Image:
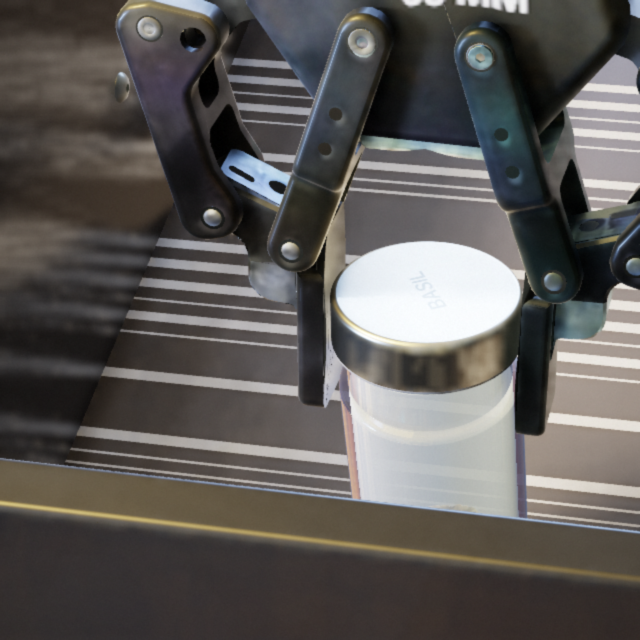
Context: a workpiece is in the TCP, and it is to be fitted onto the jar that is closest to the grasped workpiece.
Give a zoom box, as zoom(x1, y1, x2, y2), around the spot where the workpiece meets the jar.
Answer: zoom(220, 150, 560, 490)
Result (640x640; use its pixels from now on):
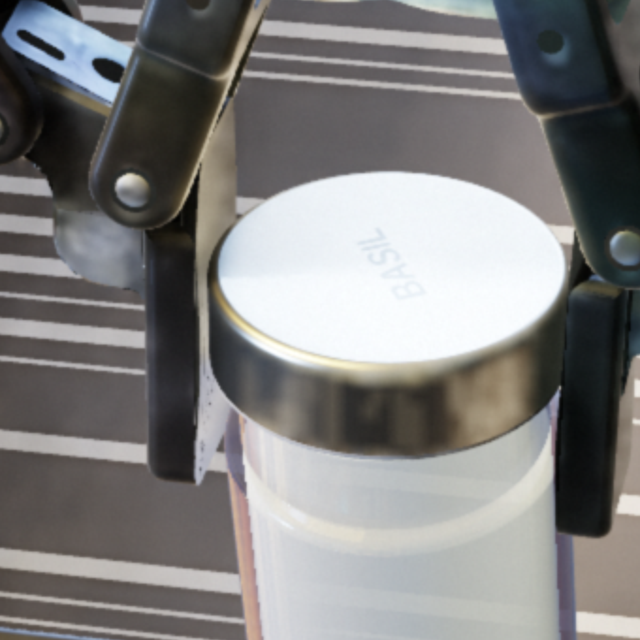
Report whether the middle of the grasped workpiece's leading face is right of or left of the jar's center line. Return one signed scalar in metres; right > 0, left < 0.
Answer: -0.0002
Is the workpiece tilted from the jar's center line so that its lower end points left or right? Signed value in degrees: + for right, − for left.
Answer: -4
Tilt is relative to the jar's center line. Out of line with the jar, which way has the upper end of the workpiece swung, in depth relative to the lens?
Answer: Away from the lens
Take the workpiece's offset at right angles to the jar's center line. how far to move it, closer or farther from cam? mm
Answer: farther, 1.8 mm
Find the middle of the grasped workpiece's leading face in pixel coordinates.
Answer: (388, 356)
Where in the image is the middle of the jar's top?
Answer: (395, 418)
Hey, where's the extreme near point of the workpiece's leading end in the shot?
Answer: (398, 462)
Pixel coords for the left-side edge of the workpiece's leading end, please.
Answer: (209, 361)
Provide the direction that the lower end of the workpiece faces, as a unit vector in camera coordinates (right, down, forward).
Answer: [0.03, 0.83, 0.56]
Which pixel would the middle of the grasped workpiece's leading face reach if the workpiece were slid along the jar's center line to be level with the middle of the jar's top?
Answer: (393, 428)
